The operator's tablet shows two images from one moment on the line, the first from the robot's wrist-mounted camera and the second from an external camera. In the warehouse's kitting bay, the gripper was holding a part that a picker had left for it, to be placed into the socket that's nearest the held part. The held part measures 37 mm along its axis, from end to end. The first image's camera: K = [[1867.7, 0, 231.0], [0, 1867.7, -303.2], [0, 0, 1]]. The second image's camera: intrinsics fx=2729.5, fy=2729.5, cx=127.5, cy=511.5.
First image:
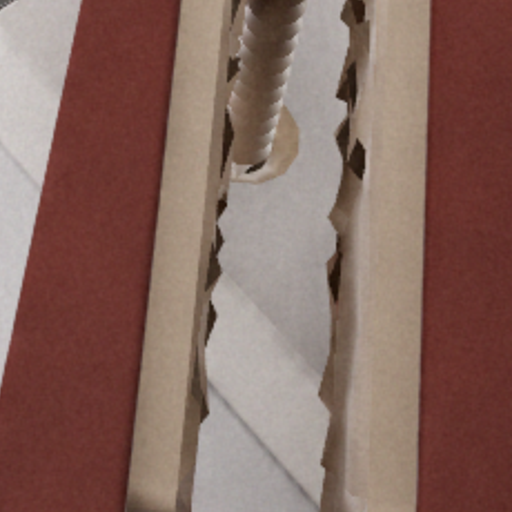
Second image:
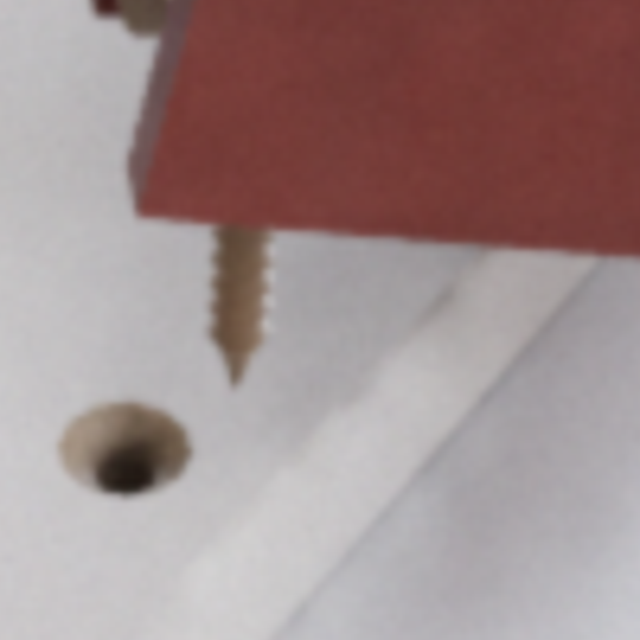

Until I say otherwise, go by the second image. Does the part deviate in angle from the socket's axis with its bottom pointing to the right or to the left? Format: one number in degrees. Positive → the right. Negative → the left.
0
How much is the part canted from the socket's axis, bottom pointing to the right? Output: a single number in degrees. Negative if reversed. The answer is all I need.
0
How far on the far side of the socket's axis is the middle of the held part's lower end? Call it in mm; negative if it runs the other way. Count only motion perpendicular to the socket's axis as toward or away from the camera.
0.4
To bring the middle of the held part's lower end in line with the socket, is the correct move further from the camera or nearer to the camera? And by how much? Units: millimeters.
0.4 mm nearer
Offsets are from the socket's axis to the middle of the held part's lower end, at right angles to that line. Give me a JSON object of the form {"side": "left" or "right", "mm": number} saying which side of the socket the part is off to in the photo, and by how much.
{"side": "right", "mm": 6.2}
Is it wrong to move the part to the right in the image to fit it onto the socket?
Yes
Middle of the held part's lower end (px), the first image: [236, 178]
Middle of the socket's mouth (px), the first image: [247, 135]
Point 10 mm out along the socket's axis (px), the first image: [264, 58]
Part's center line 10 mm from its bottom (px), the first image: [254, 99]
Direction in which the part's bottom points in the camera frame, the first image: [-0.11, 0.69, 0.72]
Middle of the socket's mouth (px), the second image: [124, 448]
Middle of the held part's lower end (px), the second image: [234, 391]
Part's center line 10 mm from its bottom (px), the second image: [241, 258]
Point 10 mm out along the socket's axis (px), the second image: [125, 322]
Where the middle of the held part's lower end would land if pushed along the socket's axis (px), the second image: [232, 447]
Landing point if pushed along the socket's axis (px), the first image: [229, 211]
